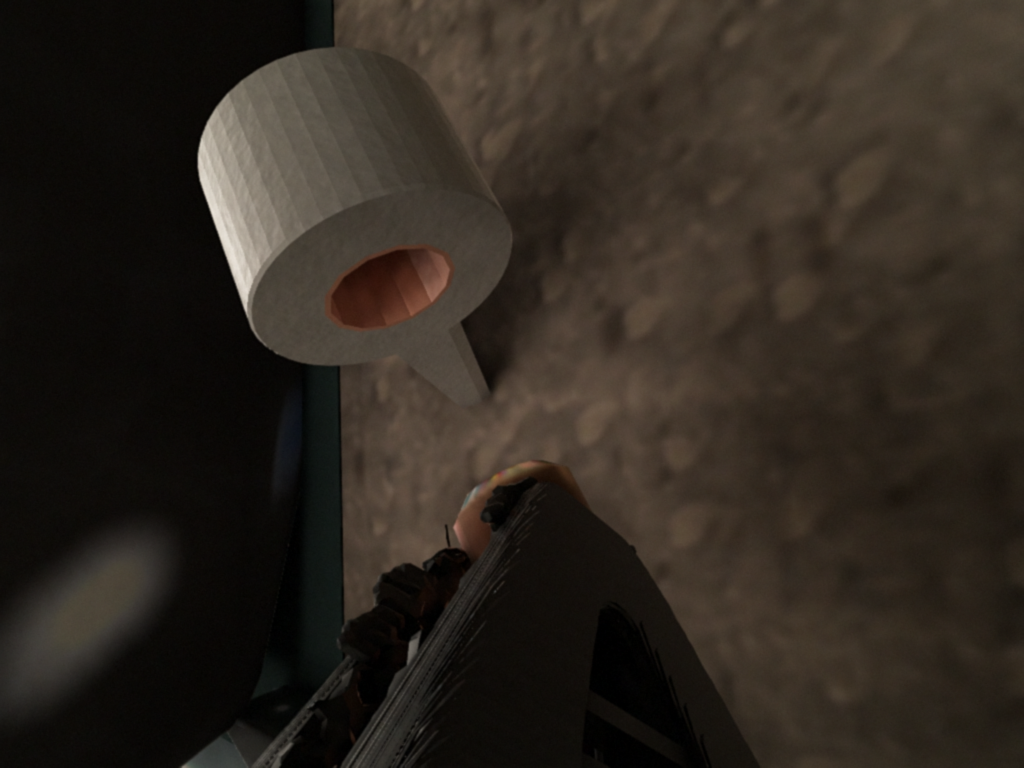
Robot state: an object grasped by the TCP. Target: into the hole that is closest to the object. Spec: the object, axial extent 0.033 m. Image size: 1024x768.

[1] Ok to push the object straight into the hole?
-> No. Tilt the object's tail end 5° to the far side, pivoting on its leading end. Move the object 2.9 mm left. Then slide it straight in.
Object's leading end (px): (505, 483)
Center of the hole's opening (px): (391, 290)
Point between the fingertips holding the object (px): (528, 546)
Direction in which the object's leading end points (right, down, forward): [-0.43, -0.80, 0.42]
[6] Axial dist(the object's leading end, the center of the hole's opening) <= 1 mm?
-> No
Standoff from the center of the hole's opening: 32.7 mm
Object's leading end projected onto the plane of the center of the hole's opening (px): (410, 282)
